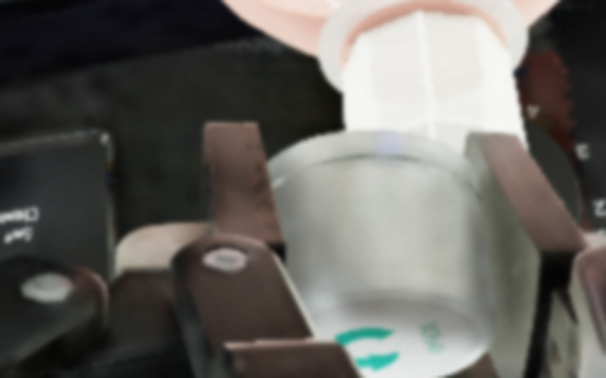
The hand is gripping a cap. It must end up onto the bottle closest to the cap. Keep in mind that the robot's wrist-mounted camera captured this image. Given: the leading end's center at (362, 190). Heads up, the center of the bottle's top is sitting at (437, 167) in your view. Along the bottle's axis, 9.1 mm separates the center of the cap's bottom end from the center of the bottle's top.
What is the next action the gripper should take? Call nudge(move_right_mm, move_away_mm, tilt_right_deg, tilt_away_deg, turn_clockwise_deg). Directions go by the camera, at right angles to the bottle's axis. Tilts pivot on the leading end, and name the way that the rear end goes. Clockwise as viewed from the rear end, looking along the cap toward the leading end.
nudge(10.9, 10.0, -1, -1, 0)
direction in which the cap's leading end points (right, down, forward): [-0.02, -0.79, 0.61]
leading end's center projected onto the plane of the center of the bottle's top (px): (357, 136)
